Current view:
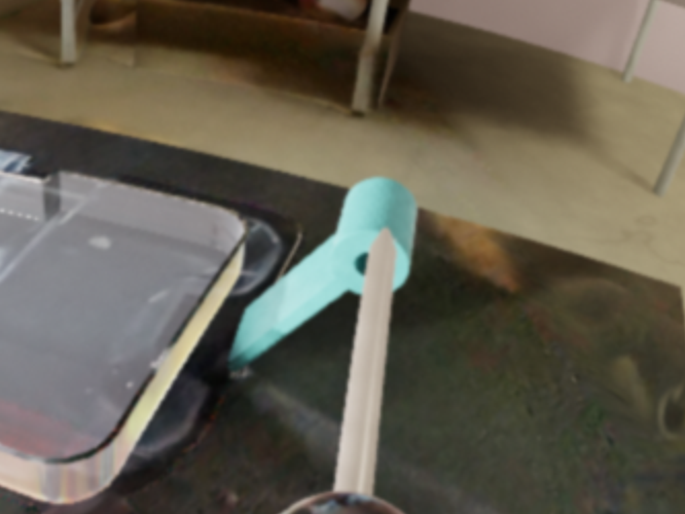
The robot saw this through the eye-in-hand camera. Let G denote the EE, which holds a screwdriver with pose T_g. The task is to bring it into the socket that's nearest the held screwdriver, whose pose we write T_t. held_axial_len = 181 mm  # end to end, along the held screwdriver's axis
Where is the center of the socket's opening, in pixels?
[369, 264]
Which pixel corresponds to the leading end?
[385, 230]
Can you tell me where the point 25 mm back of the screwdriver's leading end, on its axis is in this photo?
[374, 301]
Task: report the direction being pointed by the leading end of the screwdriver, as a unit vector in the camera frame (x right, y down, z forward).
[0.06, -0.69, 0.73]
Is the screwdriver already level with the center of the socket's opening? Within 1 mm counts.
Yes
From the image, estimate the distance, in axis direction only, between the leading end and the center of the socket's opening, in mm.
0.7
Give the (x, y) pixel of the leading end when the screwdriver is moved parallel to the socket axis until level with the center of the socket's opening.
[386, 228]
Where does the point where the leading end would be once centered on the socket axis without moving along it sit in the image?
[369, 266]
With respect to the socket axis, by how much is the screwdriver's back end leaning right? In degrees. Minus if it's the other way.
1
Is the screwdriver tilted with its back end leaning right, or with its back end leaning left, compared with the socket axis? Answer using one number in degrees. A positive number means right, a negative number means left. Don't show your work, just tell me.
1
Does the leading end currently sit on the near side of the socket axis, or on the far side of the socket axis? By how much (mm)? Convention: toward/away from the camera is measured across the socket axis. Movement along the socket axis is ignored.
10.1 mm to the near side
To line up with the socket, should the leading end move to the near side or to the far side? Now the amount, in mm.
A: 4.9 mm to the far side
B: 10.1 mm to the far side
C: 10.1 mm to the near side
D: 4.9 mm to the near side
B
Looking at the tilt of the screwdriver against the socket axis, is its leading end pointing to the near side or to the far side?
Far side
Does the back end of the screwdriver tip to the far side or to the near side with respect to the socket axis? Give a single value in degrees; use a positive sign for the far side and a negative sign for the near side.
-2
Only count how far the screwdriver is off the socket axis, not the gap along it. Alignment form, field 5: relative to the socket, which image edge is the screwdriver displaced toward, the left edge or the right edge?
Right edge
